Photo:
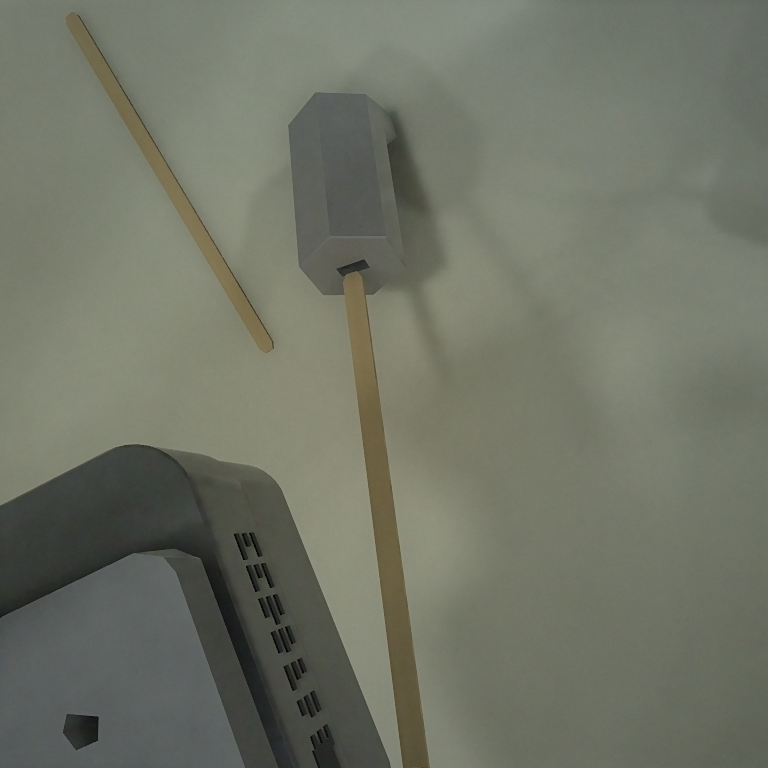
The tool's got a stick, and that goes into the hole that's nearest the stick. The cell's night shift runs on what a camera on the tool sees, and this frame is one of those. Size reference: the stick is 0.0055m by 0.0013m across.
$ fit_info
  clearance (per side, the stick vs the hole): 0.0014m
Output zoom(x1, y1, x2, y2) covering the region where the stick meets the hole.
zoom(300, 260, 440, 400)
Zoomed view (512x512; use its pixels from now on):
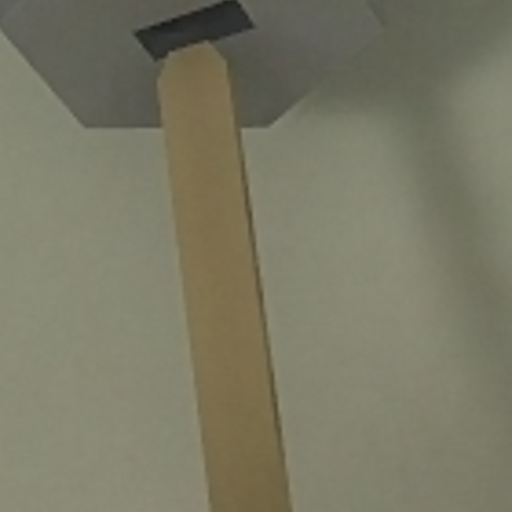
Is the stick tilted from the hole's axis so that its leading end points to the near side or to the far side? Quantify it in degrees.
5° to the near side
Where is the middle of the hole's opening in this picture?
[194, 29]
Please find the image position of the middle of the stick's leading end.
[191, 50]
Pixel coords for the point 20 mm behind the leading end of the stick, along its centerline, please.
[222, 287]
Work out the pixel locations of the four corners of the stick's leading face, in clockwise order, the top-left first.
[158, 55], [217, 37], [224, 45], [165, 63]
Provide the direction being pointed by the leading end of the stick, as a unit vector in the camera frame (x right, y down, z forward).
[-0.13, -0.90, 0.41]
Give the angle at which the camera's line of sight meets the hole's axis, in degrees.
53
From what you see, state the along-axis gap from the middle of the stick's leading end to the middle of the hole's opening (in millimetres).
1.6
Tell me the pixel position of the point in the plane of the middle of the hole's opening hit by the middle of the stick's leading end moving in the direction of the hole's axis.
[189, 33]
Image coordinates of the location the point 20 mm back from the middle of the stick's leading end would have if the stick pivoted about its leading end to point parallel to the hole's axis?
[217, 276]
